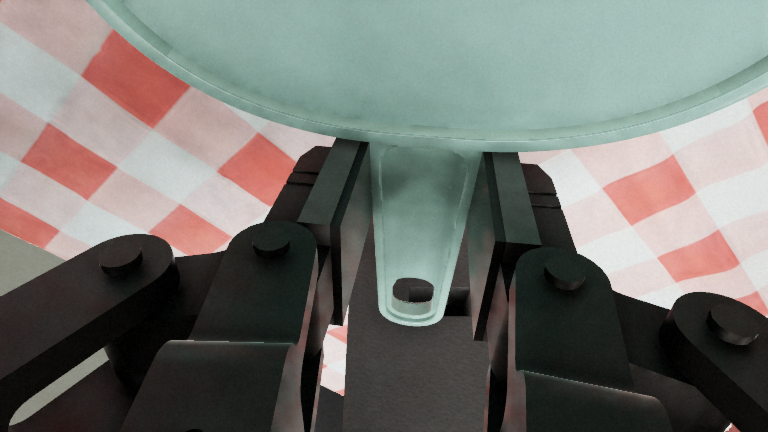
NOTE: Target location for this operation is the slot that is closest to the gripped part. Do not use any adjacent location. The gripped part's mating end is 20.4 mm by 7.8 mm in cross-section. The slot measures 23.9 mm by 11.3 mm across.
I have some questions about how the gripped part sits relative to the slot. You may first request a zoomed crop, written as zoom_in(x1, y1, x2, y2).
zoom_in(220, 150, 490, 420)
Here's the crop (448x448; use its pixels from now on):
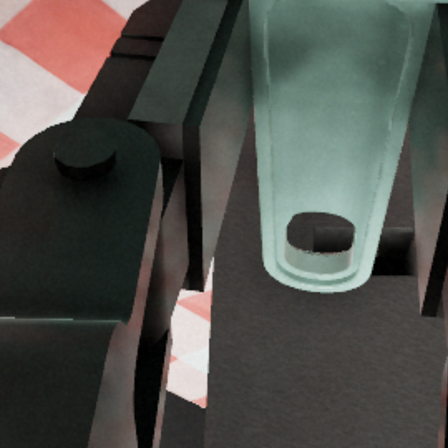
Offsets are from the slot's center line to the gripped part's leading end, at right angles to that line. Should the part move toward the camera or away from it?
away
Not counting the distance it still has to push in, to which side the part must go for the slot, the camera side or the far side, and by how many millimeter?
To the far side, 14.5 mm.
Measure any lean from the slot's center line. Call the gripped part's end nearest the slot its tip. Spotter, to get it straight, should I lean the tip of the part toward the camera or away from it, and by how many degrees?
Away from the camera, 11.8°
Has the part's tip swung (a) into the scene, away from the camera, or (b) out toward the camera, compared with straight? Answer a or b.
b
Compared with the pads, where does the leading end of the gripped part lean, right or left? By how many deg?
Right, 0.3°
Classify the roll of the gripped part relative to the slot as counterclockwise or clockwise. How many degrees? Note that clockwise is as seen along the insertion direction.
Clockwise, 6.0°
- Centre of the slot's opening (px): [365, 251]
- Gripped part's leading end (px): [316, 275]
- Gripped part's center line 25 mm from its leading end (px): [322, 205]
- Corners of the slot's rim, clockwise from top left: [312, 226], [416, 227], [420, 276], [313, 275]
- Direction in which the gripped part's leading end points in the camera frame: [0.00, 0.63, 0.77]
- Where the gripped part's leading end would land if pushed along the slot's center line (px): [312, 303]
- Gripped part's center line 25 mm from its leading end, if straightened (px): [321, 234]
